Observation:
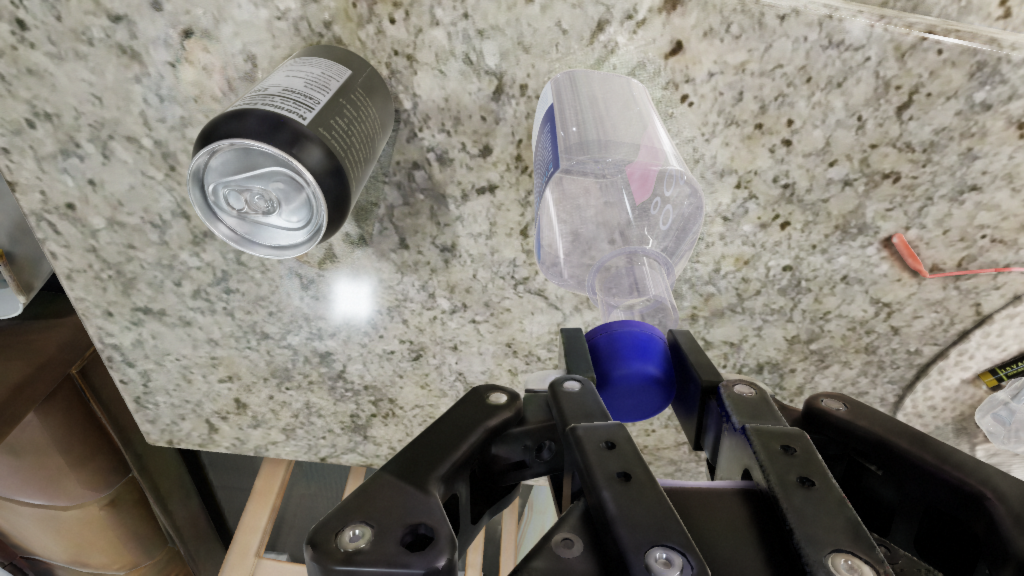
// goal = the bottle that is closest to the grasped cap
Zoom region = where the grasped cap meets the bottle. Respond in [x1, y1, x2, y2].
[530, 240, 720, 430]
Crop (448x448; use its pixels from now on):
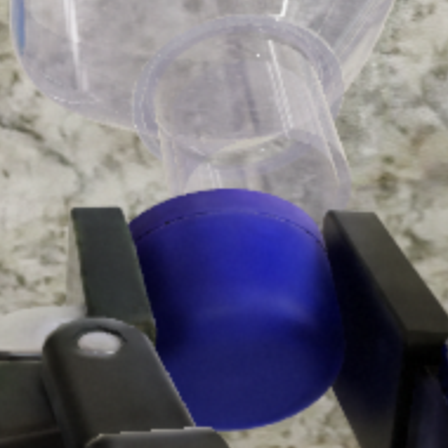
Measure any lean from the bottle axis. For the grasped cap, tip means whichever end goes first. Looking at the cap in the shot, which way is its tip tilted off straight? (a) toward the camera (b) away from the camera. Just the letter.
a
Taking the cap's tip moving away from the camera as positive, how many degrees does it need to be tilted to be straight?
4°
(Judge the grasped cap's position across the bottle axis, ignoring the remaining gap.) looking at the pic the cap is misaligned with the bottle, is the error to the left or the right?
to the left
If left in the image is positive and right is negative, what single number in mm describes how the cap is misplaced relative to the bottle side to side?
+8.2 mm
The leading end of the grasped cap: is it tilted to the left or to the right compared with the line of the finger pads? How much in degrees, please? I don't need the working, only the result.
0°
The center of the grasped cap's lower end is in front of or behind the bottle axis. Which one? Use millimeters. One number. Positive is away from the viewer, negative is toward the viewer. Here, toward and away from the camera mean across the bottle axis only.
5.9
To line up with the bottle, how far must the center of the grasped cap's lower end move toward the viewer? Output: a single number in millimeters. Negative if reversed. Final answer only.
5.9
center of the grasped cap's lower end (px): (214, 260)
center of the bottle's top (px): (260, 194)
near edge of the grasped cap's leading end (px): (196, 189)
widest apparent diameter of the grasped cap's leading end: 219 px
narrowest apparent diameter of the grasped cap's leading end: 137 px
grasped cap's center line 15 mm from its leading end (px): (229, 347)
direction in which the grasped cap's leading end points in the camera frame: [0.02, -0.69, 0.73]
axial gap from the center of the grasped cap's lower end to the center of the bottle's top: 5.2 mm
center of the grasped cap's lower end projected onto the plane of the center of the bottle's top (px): (208, 234)
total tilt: 4°
